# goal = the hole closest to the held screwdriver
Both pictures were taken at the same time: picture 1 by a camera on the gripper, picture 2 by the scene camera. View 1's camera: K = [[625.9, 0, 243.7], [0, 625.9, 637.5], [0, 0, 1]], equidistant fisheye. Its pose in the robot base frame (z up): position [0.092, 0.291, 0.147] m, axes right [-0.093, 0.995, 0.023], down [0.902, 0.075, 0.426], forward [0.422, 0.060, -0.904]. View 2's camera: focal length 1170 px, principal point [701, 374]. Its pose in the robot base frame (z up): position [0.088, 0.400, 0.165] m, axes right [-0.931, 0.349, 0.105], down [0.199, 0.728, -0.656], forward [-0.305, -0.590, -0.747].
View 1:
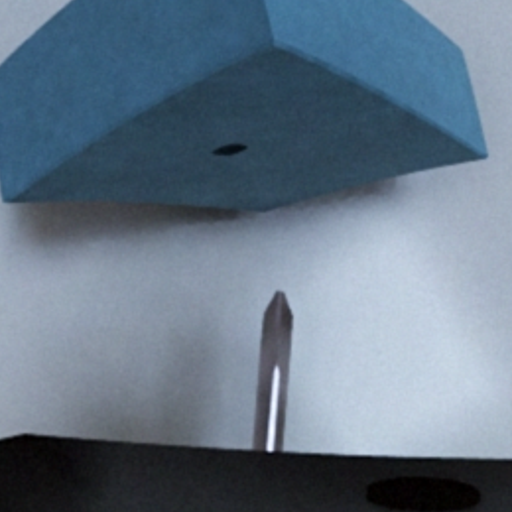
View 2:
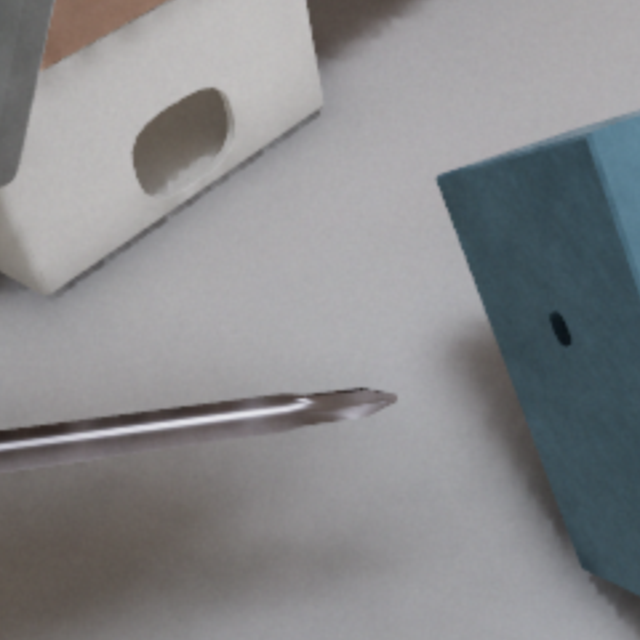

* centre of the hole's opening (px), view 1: [229, 150]
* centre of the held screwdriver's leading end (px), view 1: [280, 290]
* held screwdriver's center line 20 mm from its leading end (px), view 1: [270, 410]
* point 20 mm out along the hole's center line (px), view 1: [250, 256]
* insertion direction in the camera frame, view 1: [-0.17, -0.89, -0.42]
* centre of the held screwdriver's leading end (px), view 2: [396, 397]
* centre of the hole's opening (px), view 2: [560, 329]
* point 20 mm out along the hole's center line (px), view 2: [436, 381]
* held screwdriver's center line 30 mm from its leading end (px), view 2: [147, 432]
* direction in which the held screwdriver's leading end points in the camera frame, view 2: [0.91, -0.13, 0.40]
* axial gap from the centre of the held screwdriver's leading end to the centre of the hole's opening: 27 mm
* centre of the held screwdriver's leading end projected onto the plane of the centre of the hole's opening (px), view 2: [573, 322]
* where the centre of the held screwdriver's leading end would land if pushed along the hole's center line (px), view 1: [250, 138]
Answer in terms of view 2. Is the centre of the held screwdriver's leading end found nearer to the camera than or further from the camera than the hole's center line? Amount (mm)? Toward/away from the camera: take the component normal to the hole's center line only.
nearer, 6 mm
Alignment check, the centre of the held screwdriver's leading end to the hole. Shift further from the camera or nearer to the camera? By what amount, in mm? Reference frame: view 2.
further, 6 mm
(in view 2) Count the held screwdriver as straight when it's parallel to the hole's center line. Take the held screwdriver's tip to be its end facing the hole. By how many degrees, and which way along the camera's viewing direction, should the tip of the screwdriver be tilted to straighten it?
4° away from the camera
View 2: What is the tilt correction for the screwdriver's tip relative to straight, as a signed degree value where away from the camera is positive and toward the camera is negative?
+4°
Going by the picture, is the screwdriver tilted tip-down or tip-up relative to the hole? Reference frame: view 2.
tip-down
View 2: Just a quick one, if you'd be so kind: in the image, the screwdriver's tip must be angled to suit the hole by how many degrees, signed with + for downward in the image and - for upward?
-15°
